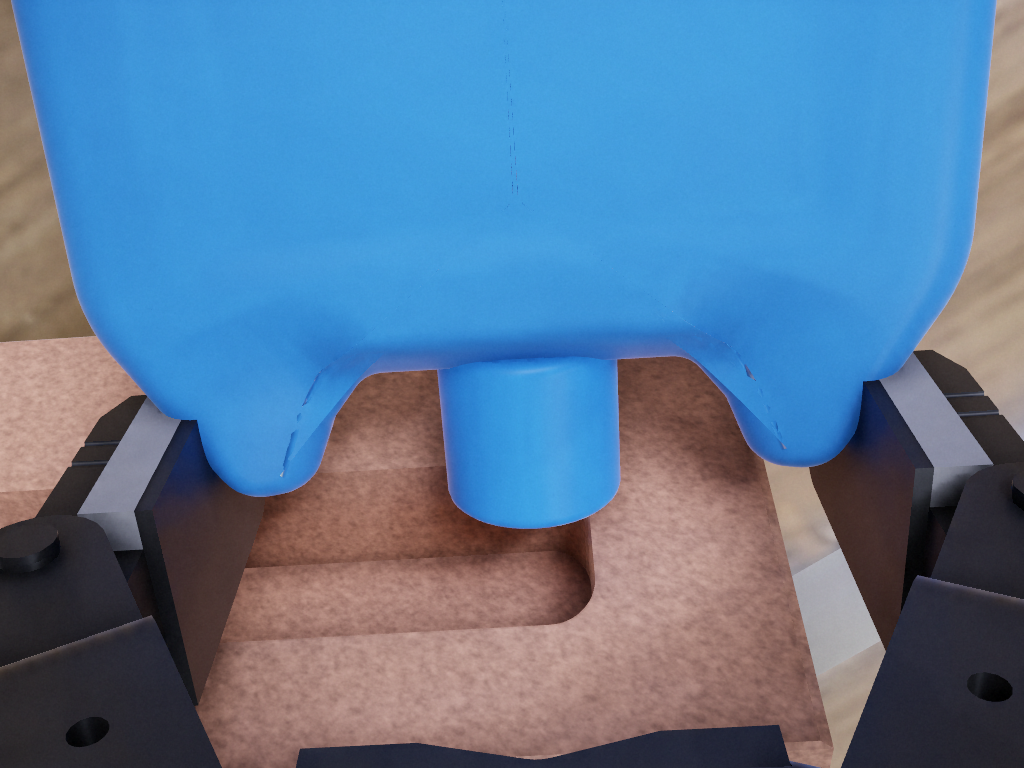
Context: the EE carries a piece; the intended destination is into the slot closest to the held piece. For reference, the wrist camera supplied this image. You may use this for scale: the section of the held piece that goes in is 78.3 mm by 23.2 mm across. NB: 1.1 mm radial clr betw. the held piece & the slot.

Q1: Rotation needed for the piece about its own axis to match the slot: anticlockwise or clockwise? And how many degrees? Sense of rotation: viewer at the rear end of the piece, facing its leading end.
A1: 0 degrees

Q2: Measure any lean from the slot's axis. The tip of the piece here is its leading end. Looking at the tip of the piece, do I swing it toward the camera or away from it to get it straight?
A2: Away

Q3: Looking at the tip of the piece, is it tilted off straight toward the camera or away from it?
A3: Toward

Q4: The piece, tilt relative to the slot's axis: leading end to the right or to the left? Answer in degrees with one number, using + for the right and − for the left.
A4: -5
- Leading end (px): [534, 488]
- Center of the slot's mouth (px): [254, 553]
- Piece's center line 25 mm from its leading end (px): [522, 278]
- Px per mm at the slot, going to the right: 8.6
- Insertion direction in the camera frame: [0.07, 0.74, 0.67]
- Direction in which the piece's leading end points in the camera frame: [0.06, 0.92, 0.40]
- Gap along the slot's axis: 9.0 mm
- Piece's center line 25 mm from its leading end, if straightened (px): [520, 317]
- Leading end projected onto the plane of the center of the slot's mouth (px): [538, 540]
